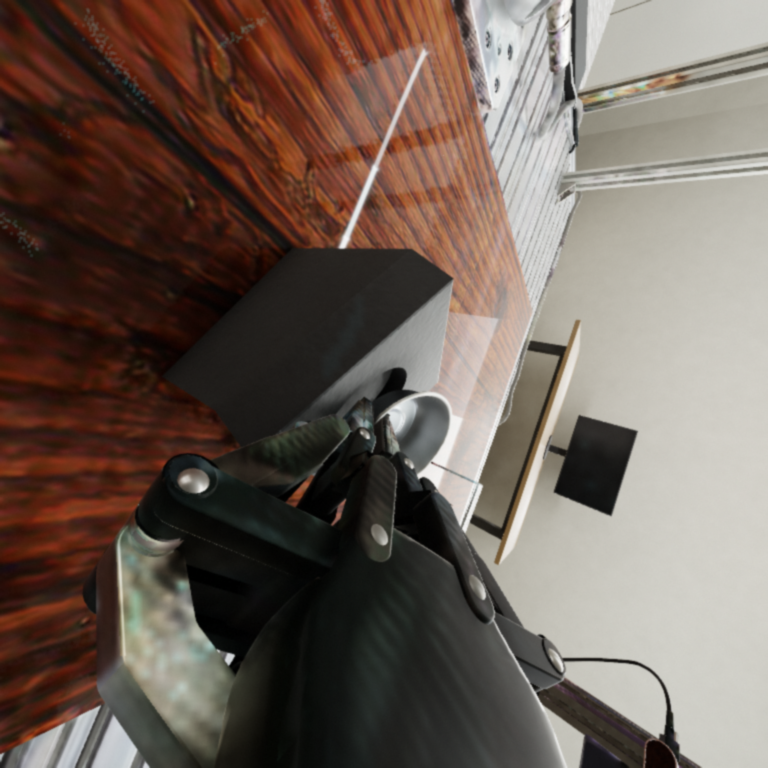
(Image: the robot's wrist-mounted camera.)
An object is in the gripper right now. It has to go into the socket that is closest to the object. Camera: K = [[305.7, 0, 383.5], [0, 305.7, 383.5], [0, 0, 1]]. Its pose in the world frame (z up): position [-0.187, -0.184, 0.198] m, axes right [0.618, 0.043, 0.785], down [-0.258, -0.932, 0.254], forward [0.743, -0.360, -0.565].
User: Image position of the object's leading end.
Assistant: (385, 426)
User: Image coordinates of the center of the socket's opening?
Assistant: (367, 409)
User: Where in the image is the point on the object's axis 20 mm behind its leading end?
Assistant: (403, 445)
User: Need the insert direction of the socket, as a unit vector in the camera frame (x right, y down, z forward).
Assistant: [-0.68, -0.65, 0.34]
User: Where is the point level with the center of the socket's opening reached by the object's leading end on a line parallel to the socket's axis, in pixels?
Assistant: (372, 413)
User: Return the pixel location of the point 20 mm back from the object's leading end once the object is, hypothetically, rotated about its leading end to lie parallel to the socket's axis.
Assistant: (406, 448)
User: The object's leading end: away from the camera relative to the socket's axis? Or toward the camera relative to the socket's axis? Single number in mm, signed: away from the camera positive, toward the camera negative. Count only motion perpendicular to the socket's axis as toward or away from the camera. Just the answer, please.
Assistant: 11.5
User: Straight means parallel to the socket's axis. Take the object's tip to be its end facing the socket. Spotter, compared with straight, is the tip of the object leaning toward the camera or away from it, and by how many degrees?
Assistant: Away from the camera, 23°
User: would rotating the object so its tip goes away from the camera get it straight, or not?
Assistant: no
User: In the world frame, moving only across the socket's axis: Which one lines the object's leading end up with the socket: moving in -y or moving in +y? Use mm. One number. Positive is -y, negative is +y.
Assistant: -6.6
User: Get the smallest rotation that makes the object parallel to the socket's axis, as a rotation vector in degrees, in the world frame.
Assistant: [16, 15, 8]
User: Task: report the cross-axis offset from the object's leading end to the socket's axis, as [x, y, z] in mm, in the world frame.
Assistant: [-8.8, 6.6, 3.4]
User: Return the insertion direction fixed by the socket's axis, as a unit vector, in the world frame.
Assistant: [0.00, 0.46, -0.89]
